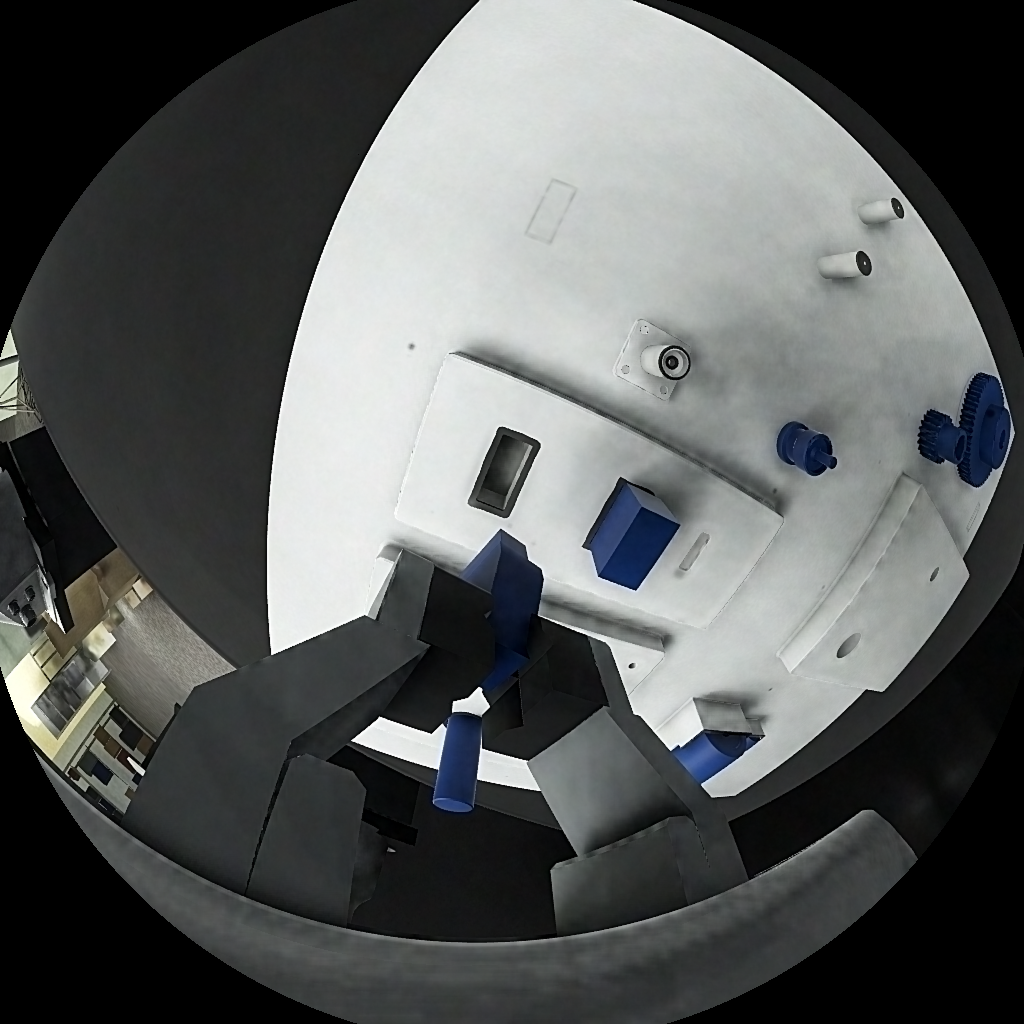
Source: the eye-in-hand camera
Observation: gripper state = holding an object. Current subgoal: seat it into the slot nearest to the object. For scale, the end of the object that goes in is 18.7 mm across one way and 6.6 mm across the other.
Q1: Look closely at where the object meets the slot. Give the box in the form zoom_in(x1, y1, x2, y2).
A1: zoom_in(330, 310, 610, 590)
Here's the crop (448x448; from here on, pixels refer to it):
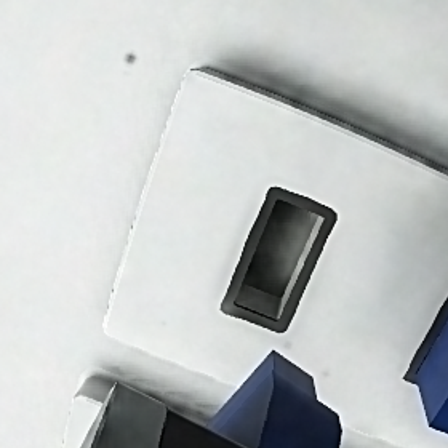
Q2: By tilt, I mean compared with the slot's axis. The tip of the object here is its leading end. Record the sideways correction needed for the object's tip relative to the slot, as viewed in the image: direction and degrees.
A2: Right, 5.8°
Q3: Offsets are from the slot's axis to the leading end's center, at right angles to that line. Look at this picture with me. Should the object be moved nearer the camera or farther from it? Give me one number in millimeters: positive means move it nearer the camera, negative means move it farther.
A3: +10.9 mm
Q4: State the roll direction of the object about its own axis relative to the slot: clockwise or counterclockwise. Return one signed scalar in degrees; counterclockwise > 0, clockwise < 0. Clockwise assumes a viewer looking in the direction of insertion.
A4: -16.9
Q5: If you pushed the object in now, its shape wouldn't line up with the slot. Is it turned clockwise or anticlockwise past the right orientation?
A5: It's turned clockwise past it.
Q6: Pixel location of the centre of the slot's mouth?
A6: (277, 262)
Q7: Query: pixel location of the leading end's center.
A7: (248, 413)
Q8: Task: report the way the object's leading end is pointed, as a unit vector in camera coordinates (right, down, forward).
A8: [-0.06, -0.41, 0.91]
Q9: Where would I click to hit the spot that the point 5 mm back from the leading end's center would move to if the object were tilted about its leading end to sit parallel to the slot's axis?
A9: (244, 435)
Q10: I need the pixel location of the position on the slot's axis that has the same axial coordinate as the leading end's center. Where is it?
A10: (262, 340)
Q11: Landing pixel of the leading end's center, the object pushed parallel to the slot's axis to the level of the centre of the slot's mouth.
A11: (266, 320)
